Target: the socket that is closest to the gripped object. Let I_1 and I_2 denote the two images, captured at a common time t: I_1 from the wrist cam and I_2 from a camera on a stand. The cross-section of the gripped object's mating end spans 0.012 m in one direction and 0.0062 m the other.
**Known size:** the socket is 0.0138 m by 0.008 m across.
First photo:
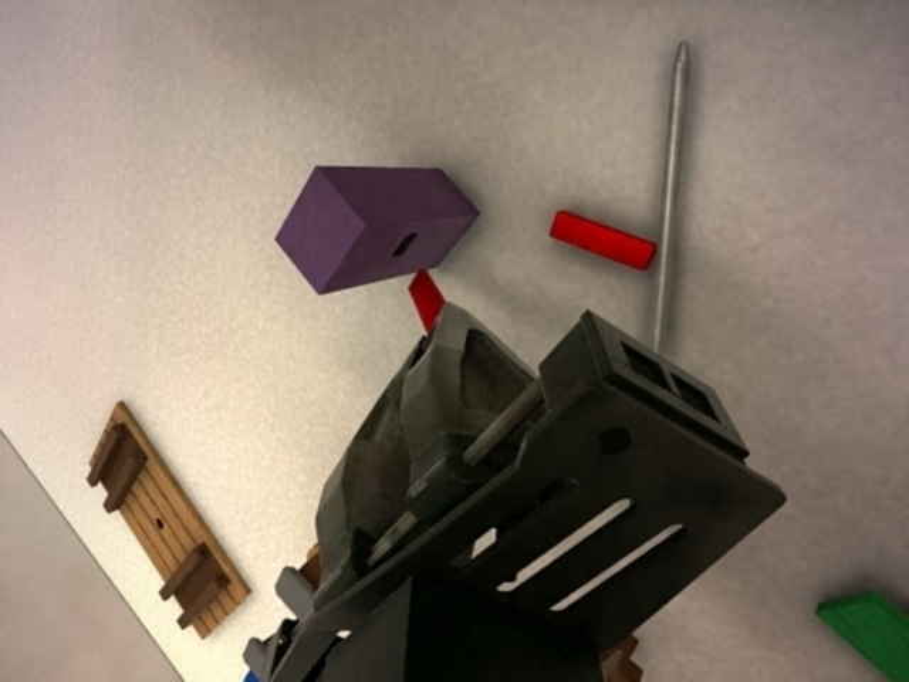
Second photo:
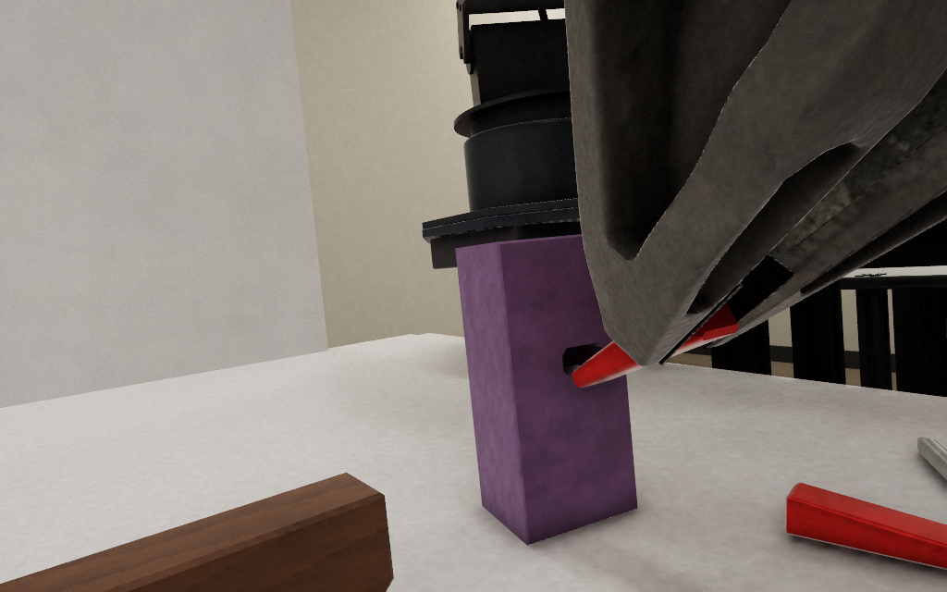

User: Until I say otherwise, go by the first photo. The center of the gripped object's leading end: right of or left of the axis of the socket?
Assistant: Left

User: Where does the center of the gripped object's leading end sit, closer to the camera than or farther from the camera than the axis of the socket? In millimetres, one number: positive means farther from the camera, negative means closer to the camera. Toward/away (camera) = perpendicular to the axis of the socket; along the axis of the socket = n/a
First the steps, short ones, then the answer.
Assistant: The first photo: leading end at [416, 278], socket at [404, 244]
The second photo: leading end at [589, 376], socket at [584, 359]
Let g be the gap along the axis, d the offset away from the first photo's camera, and s the offset to the right in the first photo
s ≈ -5.2 mm
In the first photo it looks 13.3 mm out along the axis: 0.93 g + 0.36 d = 13.3
In the second photo it looks 4.0 mm across the axis (down is positive): 0.98 d + 0.21 s = 4.0
Solving: g = 12.3 mm, d = 5.2 mm
Answer: 5.2

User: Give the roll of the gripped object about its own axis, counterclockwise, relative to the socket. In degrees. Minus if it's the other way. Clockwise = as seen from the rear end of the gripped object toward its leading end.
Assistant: 2

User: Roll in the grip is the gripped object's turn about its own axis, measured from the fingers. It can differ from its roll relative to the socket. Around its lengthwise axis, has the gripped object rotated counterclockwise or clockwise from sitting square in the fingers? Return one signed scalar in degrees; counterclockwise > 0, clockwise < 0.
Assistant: 4

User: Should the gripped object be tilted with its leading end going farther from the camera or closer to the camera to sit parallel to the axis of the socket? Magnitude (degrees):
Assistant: 25° closer

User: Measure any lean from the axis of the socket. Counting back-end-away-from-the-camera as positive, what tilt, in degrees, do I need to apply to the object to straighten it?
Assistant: 25 degrees

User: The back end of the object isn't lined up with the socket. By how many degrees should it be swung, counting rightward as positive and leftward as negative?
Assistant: +9°
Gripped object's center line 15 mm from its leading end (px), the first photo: [429, 303]
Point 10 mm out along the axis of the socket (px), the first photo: [420, 262]
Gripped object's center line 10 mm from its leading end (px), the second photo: [612, 363]
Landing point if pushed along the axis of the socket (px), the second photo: [562, 370]
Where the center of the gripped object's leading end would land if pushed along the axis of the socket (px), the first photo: [398, 256]
